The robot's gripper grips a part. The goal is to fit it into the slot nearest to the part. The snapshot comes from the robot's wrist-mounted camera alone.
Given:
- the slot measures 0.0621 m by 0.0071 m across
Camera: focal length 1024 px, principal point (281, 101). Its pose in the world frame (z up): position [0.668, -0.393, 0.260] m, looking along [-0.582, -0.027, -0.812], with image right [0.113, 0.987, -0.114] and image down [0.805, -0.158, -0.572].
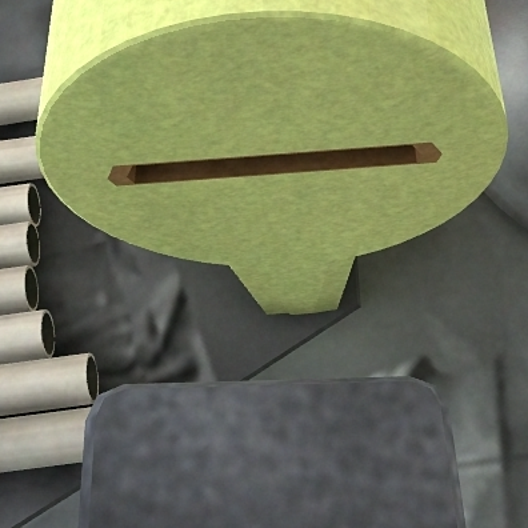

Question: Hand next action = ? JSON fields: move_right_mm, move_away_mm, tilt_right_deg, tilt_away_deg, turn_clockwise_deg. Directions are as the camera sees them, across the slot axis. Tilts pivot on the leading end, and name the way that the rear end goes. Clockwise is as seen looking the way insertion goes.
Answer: {"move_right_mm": 1.9, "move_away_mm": 14.9, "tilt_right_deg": -1, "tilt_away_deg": 0, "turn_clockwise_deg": -8}
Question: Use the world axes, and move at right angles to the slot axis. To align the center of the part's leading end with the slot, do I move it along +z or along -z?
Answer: -z
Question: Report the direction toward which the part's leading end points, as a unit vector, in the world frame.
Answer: [-1.00, 0.07, -0.01]
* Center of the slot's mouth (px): (272, 164)
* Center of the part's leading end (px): (267, 379)
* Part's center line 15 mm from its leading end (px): (271, 471)
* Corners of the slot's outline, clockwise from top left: (123, 166), (422, 144), (421, 162), (131, 183)
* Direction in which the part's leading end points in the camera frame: [-0.04, -0.81, 0.58]
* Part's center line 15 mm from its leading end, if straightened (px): (269, 471)
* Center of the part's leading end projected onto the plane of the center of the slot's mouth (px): (262, 124)
